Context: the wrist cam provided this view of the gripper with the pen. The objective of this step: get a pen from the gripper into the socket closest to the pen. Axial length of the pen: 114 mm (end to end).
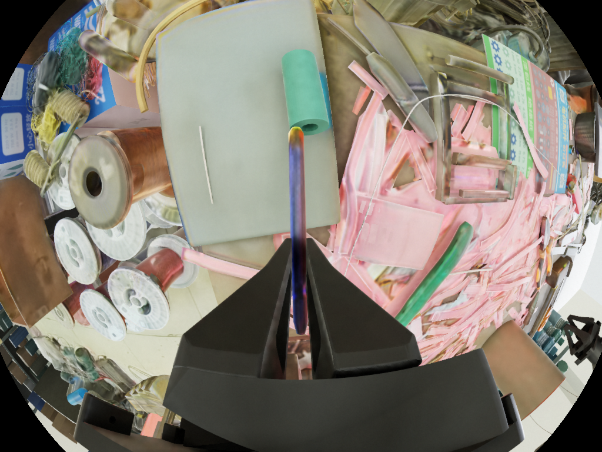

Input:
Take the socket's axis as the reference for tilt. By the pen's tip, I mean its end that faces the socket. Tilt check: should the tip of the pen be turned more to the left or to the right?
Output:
left
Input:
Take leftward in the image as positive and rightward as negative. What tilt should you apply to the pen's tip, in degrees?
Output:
6°
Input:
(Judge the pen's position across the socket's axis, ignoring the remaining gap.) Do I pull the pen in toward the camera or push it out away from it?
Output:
Push it out away from the camera, 3.2 mm.
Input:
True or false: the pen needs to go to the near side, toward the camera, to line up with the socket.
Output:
False
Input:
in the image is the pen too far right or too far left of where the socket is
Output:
too far left
